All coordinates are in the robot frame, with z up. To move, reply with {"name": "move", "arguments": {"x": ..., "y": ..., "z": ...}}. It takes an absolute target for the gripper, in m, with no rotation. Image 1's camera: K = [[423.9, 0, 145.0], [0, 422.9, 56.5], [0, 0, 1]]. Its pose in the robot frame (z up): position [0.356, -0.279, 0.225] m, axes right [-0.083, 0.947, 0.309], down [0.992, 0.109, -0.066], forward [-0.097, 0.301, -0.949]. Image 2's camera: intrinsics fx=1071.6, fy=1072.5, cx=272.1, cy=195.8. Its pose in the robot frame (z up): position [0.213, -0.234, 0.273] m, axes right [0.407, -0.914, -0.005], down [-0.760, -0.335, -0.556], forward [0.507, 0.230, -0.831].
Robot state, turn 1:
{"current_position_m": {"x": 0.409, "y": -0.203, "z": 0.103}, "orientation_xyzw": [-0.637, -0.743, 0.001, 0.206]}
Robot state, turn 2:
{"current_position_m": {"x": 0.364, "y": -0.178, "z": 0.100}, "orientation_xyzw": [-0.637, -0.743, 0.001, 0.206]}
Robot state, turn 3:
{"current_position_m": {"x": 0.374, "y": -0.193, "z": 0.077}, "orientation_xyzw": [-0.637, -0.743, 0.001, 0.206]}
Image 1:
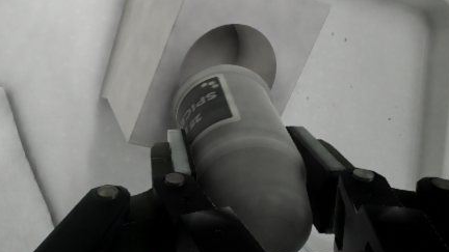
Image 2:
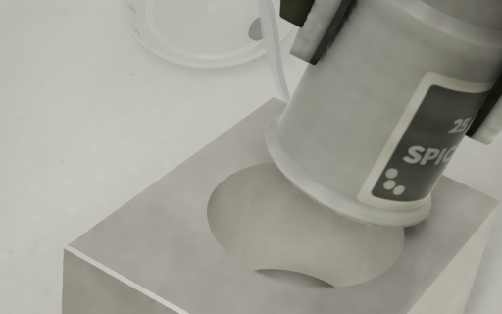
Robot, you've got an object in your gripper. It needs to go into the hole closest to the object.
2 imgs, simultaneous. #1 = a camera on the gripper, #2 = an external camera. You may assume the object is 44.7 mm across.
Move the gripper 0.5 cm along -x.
{"name": "move", "arguments": {"x": 0.369, "y": -0.193, "z": 0.077}}
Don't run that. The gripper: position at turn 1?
{"x": 0.409, "y": -0.203, "z": 0.103}
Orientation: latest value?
[-0.637, -0.743, 0.001, 0.206]
